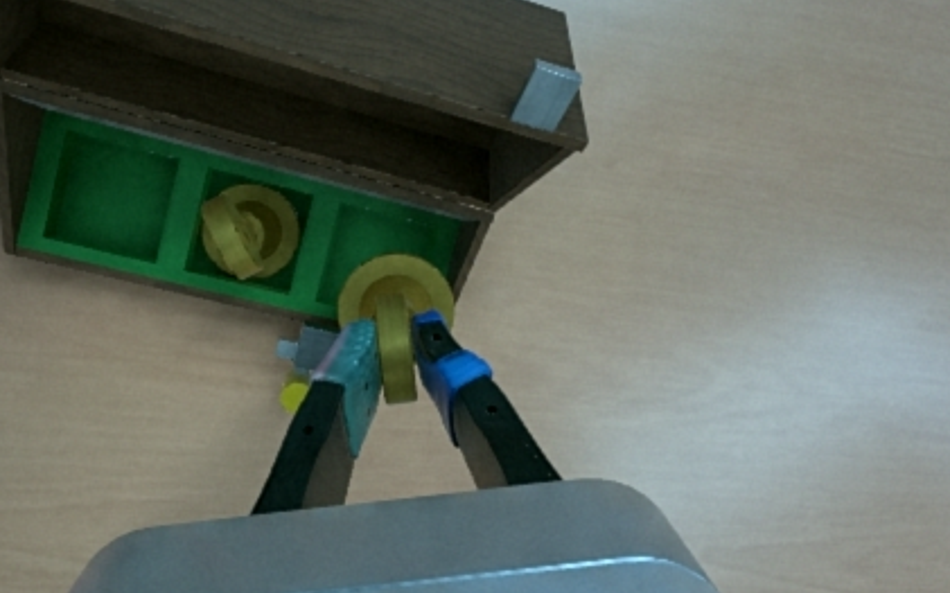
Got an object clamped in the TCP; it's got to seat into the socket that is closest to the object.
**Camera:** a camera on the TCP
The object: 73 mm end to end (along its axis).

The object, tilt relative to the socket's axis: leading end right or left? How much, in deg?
right, 7 degrees
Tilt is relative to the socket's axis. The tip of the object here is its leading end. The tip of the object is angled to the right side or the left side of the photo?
It is angled to the right side.
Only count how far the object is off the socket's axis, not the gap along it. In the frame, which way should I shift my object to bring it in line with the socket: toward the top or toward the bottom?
top
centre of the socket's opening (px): [377, 264]
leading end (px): [396, 308]
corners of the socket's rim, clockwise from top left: [339, 200], [439, 227], [413, 325], [314, 301]
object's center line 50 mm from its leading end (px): [396, 340]
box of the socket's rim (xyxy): [314, 200, 439, 325]
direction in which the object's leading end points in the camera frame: [-0.02, -0.12, 0.99]
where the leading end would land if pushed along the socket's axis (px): [383, 292]
